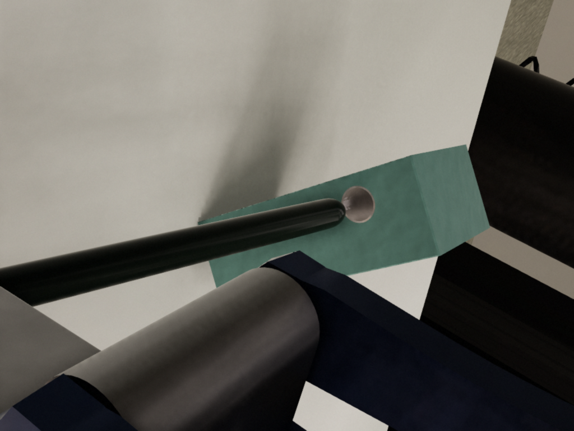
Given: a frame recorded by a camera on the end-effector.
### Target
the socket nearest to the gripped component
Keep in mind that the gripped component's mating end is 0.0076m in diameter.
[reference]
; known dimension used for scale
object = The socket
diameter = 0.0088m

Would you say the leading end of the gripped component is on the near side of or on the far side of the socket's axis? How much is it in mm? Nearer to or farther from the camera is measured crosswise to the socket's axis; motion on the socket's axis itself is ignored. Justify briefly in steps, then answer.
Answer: Leading end at (341,210), socket at (358,204)
Gap along the axis ≈ 5.4 mm
Pushed straight in, it lands at (351,207)
Its miss has a component of 7.2 px to the far side
Scale that way ≈ 3.39 px/mm
Offset = 7.2 / 3.39 = 2.1 mm
Answer: Far side, 2.1 mm
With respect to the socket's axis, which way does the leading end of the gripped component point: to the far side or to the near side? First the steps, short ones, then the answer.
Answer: If it were straight, the gripped component would be seen about 29° from end-on
It's seen about 37° from end-on
Its rear end leans 37 - 29 = 8° to the far side, so its leading end points to the near side
Answer: Near side
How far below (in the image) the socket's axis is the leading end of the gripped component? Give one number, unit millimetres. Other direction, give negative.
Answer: 0.2
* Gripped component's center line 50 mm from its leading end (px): (194,244)
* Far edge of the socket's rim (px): (343,208)
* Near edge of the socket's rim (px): (372,199)
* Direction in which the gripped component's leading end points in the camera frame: [0.65, -0.15, 0.74]
